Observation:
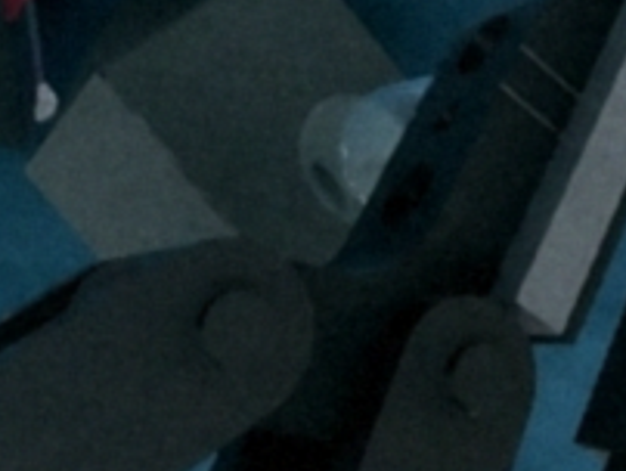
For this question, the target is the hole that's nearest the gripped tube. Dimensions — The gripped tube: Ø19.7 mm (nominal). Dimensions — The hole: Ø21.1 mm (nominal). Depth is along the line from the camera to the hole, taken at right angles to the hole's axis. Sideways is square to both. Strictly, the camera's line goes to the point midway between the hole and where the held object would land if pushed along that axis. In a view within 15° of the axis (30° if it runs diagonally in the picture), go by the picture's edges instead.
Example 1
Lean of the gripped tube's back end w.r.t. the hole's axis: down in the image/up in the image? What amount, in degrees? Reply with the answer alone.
13 degrees down
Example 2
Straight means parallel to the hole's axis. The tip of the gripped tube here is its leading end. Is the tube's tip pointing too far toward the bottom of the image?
No
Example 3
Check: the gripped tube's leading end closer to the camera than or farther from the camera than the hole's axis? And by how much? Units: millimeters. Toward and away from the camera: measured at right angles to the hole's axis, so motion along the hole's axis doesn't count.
8.0 mm closer
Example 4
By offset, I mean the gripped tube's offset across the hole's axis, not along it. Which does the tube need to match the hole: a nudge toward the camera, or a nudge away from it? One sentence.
It needs a nudge away from the camera.
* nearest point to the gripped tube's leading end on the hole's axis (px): (424, 116)
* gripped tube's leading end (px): (399, 153)
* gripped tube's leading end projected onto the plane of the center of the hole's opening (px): (339, 195)
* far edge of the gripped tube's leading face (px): (450, 121)
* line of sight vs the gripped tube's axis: 28 degrees
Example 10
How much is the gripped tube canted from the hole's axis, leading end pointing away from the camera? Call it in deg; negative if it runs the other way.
+14
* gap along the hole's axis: 18.3 mm
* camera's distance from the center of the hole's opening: 18.6 cm
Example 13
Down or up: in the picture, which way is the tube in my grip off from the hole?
down
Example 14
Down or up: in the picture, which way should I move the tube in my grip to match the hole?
up
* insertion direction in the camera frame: [-0.51, 0.32, 0.80]
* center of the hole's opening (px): (363, 160)
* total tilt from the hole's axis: 19 degrees
